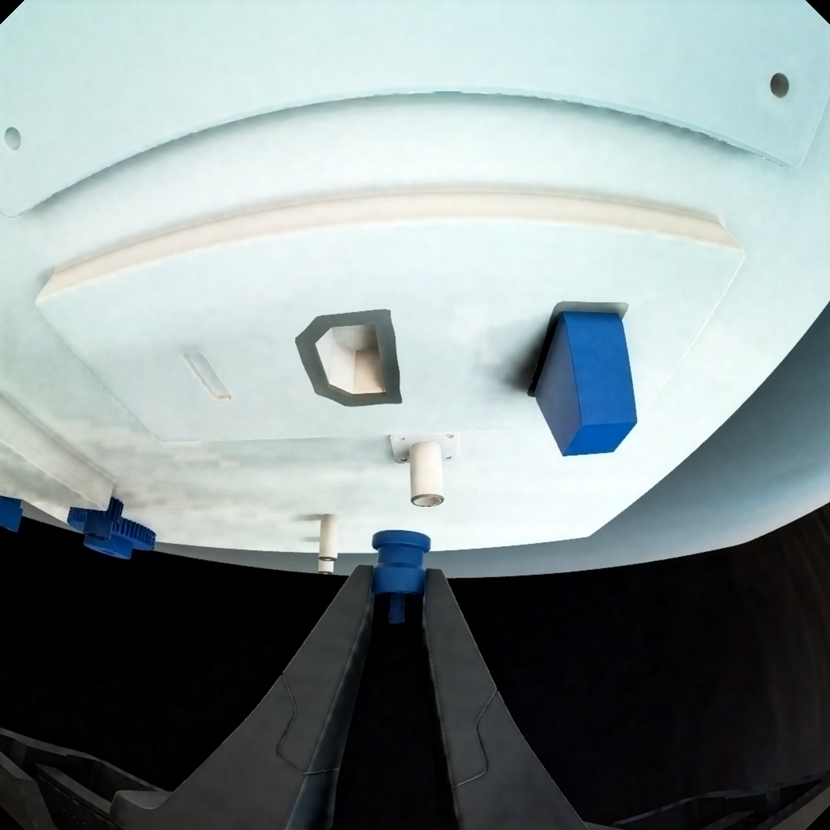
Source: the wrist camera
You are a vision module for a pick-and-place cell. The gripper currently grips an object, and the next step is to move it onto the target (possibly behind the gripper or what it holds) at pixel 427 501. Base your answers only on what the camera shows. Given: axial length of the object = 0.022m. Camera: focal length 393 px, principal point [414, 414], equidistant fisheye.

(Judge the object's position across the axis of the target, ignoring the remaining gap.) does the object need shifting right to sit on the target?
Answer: yes
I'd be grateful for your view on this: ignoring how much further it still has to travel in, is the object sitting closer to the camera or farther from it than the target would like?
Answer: farther
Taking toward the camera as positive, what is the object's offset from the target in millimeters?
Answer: -3 mm
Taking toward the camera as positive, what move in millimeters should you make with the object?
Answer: 3 mm
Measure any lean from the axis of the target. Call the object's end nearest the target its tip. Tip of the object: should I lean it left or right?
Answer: Left.
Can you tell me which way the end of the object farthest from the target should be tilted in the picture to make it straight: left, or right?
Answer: Right
